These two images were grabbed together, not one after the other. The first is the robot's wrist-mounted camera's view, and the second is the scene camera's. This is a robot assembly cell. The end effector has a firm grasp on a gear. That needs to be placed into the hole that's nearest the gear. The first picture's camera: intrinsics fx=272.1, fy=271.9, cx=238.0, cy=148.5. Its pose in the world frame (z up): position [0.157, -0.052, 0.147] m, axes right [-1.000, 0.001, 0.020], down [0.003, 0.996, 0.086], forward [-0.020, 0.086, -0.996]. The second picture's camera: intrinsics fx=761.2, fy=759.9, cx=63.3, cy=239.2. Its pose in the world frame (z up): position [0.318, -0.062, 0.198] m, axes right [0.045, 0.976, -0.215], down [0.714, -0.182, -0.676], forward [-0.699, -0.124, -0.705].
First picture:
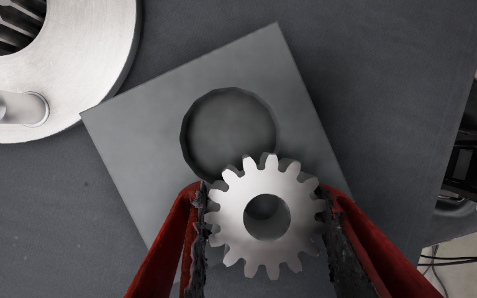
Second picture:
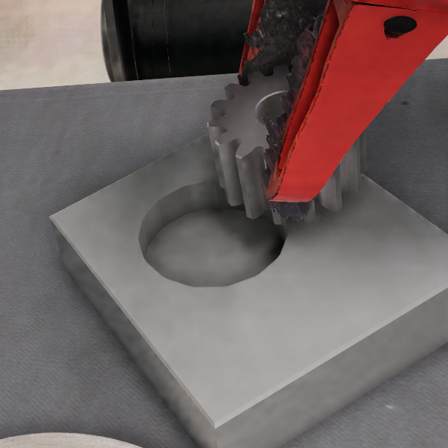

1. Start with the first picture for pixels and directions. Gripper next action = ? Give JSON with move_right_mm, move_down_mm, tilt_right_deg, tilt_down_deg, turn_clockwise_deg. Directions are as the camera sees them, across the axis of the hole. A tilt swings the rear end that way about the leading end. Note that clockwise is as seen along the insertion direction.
{"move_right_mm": -12.8, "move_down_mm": -26.8, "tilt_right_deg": 1, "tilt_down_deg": 5, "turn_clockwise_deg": 0}
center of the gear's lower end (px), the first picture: [260, 202]
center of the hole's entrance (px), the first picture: [230, 138]
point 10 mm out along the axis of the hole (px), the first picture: [230, 139]
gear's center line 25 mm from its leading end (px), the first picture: [266, 217]
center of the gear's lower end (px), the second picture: [290, 172]
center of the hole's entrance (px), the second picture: [211, 230]
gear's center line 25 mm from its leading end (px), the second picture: [283, 109]
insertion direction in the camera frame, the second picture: [0.22, 0.68, 0.70]
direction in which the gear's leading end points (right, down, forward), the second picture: [0.30, 0.64, 0.71]
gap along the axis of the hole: 5 mm
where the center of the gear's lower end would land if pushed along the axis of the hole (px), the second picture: [291, 185]
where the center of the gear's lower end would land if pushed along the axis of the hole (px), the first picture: [259, 198]
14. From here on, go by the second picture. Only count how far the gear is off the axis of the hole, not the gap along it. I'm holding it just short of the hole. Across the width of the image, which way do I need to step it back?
To the left.
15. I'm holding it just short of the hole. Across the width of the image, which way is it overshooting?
To the right.
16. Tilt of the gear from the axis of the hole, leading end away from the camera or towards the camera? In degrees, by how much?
away, 2 degrees
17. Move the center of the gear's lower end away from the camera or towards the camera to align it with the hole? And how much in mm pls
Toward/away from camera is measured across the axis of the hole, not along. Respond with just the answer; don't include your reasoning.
towards, 17 mm
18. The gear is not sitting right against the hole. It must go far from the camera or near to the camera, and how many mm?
Near to the camera, by 17 mm.
